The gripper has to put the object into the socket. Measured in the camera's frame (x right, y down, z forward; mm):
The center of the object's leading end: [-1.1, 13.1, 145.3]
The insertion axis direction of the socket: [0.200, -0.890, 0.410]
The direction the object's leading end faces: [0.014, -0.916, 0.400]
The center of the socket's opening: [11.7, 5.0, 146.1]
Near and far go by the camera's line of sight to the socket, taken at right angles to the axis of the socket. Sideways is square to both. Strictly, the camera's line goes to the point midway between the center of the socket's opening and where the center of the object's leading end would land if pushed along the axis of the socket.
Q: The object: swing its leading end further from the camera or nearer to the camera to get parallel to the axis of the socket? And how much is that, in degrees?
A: further, 1°
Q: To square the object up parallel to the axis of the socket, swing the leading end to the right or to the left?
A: right
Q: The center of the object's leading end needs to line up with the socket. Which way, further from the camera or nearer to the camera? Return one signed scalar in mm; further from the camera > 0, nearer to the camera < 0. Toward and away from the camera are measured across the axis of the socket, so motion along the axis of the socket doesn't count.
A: -3.1
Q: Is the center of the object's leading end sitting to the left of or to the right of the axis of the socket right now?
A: left
